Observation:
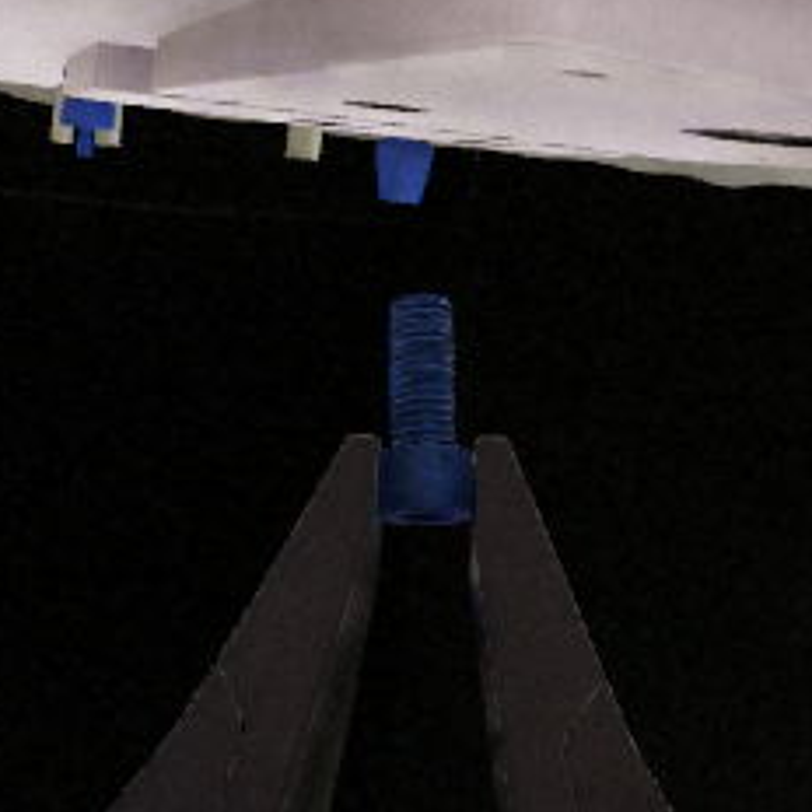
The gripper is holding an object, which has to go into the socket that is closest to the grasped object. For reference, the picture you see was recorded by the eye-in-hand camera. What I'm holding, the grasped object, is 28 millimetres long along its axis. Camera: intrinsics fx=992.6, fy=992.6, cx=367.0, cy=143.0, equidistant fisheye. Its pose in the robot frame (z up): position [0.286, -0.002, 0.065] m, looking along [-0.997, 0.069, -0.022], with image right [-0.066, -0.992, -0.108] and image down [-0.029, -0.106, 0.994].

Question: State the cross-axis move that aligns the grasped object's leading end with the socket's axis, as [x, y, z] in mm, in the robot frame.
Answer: [-0.2, 7.3, 0.0]

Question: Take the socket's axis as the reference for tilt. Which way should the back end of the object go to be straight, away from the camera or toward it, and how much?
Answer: Away from the camera, 29 degrees.

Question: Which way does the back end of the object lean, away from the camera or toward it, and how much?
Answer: Toward the camera, 29 degrees.

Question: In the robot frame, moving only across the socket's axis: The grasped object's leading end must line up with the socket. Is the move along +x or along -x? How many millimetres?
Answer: Can't tell exactly from this view: probably between 14.0 mm -x and 10.0 mm +x. I'd look again from closer, or from another side.

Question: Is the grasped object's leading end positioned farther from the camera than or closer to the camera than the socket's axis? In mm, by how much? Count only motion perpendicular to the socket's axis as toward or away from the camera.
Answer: Hard to tell from this view: probably between 21.0 mm closer and 8.0 mm farther. A closer look or another angle would help.

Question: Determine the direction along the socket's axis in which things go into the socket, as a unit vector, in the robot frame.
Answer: [0.00, 0.00, -1.00]

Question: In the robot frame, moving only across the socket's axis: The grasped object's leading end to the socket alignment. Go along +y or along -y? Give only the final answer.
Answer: +y

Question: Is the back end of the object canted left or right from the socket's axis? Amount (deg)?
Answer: right, 6°

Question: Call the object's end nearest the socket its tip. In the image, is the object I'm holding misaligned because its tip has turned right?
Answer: No
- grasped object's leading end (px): (421,304)
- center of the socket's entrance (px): (387,107)
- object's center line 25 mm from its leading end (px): (424,492)
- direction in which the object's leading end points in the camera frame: [0.00, -0.86, 0.51]
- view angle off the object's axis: 69°

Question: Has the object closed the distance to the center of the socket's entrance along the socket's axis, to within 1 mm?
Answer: no
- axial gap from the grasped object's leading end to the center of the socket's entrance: 25.2 mm
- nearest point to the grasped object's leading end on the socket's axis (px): (366,298)
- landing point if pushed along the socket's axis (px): (442,113)
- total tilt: 30°
